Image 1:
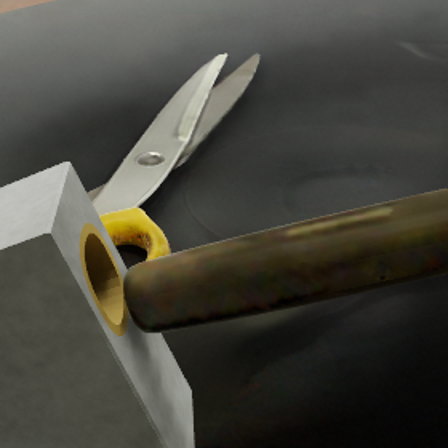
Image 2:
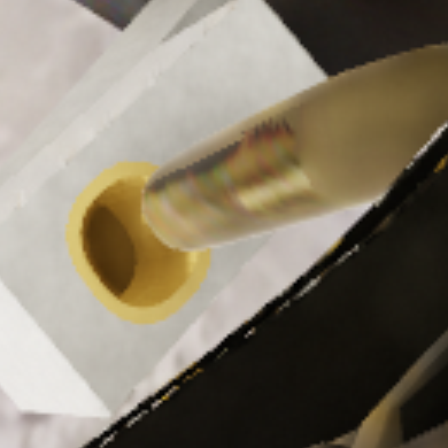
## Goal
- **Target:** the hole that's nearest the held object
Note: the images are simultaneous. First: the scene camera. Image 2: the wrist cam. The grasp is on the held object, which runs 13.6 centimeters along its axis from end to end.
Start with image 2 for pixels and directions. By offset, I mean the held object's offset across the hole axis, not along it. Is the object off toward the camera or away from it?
away
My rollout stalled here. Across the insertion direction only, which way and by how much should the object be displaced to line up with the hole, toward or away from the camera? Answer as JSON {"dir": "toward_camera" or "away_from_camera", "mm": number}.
{"dir": "toward_camera", "mm": 5.1}
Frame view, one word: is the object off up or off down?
up
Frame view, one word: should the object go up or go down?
down
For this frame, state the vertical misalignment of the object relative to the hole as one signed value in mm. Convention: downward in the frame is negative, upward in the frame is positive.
+2.9 mm
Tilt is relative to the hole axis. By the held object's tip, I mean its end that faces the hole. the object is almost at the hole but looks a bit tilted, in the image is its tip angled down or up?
its tip is angled down.
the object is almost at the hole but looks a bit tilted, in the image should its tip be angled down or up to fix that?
its tip should be angled up.
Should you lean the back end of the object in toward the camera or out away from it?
toward
